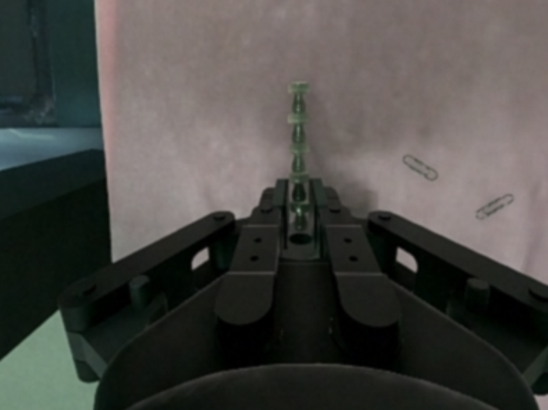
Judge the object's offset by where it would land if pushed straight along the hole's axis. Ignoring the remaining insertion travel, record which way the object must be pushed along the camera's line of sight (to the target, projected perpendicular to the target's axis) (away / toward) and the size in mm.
Toward, 3.8 mm

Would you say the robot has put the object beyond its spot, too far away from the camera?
Yes

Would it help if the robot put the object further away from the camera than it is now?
No

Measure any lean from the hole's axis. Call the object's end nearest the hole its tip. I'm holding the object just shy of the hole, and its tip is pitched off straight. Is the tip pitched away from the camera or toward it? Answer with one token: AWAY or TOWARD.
TOWARD
